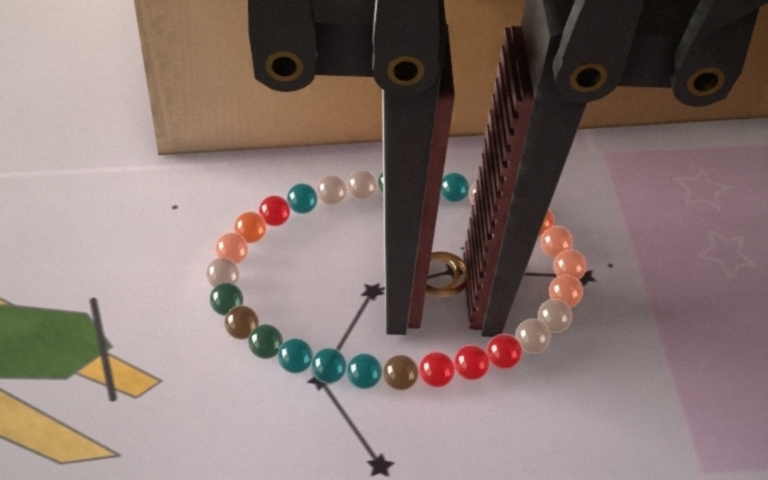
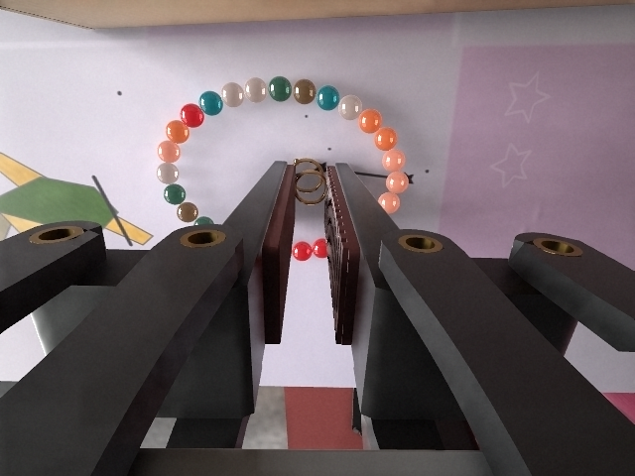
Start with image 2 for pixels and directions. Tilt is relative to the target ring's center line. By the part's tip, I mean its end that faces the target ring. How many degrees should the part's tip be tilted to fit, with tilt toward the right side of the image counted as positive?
4°
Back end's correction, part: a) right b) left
b
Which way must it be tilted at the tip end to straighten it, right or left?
right
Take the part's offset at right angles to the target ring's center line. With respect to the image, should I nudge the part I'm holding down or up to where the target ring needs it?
up
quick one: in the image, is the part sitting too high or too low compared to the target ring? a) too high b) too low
b
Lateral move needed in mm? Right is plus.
-2 mm
